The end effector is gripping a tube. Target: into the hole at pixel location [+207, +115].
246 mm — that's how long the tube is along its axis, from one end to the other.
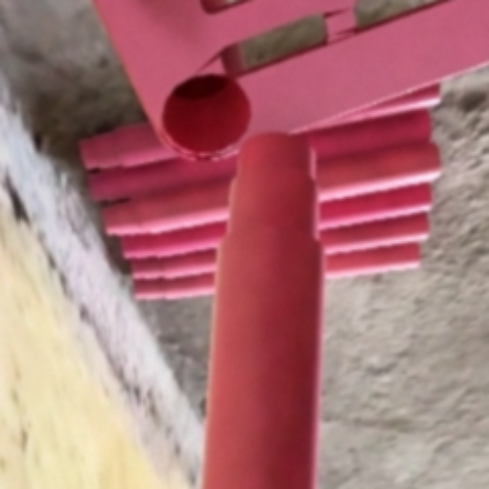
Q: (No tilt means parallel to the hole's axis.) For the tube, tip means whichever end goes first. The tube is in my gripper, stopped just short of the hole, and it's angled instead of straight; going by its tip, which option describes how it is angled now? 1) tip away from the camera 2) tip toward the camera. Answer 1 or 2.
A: 2
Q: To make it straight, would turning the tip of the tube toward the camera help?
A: No
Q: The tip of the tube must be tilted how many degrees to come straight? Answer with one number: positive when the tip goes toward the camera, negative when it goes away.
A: -16°
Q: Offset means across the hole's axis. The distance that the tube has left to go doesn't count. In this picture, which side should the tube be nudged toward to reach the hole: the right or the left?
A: It should be nudged toward the left.
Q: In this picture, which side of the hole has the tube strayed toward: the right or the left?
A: It has strayed toward the right.
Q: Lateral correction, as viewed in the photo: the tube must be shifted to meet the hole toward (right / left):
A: Left
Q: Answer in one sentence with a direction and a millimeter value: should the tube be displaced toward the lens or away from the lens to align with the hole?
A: It should be displaced 4.6 mm toward the lens.
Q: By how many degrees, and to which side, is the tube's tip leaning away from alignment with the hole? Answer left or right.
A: 16 degrees, right
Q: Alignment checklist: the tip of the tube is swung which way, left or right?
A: right
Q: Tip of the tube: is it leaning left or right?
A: Right.
